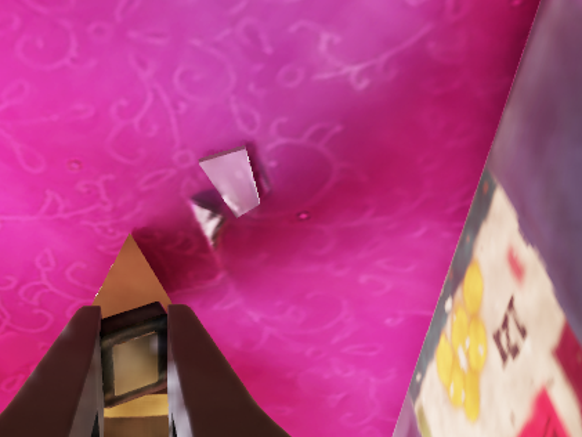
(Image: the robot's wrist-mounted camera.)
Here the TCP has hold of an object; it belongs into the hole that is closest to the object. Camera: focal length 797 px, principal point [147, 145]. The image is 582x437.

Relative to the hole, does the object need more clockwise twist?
Yes.

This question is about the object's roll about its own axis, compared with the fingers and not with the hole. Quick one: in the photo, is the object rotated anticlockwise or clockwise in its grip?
It's rotated anticlockwise in its grip.

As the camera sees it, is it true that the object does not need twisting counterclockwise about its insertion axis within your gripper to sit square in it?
Yes

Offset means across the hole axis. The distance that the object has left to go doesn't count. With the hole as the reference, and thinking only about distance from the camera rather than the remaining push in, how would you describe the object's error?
Further from the camera than the target

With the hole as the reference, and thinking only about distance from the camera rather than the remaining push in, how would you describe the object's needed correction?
Closer to the camera
